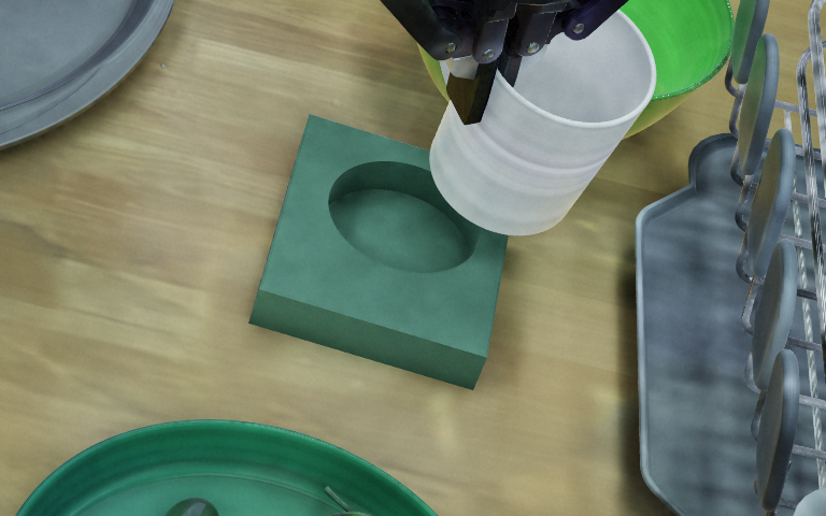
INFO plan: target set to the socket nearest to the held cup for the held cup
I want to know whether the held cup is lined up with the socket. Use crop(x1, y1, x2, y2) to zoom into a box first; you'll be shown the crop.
crop(240, 0, 690, 450)
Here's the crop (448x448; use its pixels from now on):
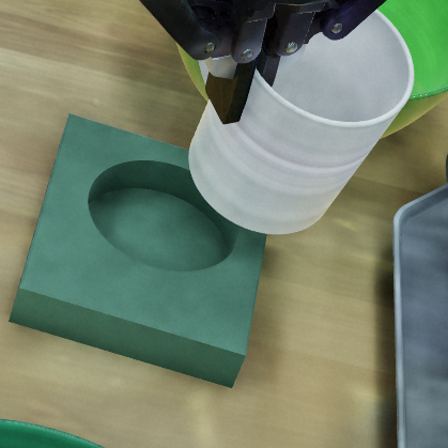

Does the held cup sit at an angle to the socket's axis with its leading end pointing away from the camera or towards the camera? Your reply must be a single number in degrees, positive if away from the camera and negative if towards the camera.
9

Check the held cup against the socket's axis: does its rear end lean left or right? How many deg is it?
5° right

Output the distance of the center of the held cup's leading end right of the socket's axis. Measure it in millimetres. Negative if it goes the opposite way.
32.0

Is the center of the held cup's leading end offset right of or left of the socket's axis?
right
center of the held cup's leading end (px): [259, 173]
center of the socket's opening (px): [164, 214]
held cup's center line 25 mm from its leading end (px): [279, 138]
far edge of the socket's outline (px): [183, 167]
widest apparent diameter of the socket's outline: 156 px
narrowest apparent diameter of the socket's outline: 103 px
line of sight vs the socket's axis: 48°
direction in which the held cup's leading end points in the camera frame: [-0.30, 0.55, 0.78]
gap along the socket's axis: 35.9 mm
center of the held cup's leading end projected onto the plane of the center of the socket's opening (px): [236, 232]
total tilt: 10°
